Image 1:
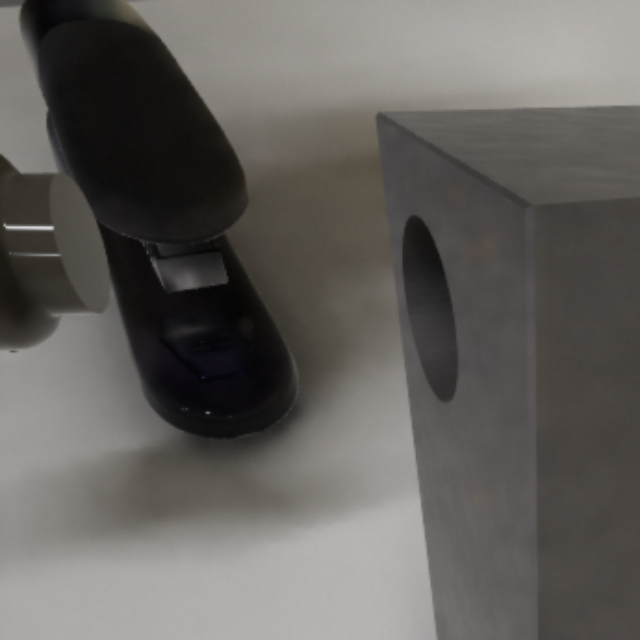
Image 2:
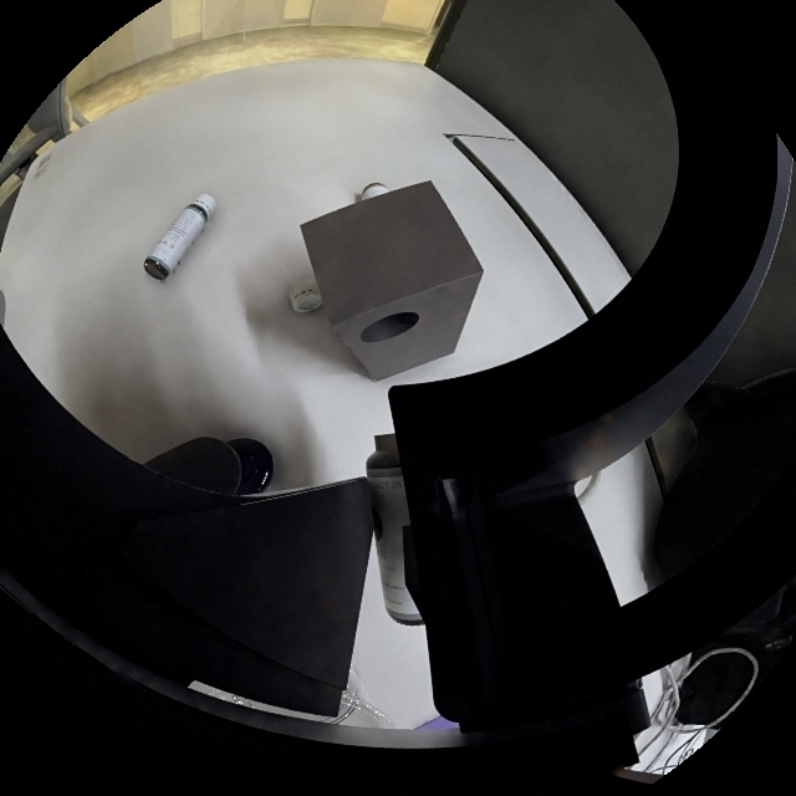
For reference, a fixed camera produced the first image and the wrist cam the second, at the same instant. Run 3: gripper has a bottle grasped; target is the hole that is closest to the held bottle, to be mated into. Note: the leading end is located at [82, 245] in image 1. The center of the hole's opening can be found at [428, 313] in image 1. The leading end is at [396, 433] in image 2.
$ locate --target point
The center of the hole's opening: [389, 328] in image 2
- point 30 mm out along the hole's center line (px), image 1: [199, 341]
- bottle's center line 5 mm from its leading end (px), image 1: [37, 247]
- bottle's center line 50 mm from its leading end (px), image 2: [412, 567]
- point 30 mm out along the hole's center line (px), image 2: [416, 398]
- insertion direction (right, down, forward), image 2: [-0.35, -0.93, 0.13]
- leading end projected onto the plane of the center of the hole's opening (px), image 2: [359, 330]
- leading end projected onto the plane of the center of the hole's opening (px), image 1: [399, 221]

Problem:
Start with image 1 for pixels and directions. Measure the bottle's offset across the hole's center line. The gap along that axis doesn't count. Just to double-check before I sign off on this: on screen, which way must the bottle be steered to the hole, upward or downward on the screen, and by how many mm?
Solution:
Downward, 12.3 mm

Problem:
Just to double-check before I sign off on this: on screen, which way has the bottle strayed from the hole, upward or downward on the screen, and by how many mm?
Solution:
Upward, 12.3 mm

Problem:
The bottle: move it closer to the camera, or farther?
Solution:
Closer

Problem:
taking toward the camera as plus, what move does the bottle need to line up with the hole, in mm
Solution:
+7.8 mm

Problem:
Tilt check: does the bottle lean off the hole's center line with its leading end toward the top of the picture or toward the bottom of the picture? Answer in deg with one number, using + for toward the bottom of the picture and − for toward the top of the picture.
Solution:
3

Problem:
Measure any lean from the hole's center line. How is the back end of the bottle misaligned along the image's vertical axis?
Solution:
Tilted up

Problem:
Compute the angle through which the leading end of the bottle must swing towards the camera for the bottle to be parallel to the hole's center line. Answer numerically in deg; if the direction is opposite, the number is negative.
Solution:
-13

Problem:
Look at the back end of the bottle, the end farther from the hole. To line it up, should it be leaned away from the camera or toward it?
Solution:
Toward it

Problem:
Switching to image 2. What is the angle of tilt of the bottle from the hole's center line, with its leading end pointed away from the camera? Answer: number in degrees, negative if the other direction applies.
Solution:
-1

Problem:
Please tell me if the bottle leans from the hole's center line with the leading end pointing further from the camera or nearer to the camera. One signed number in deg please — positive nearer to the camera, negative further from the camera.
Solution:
1
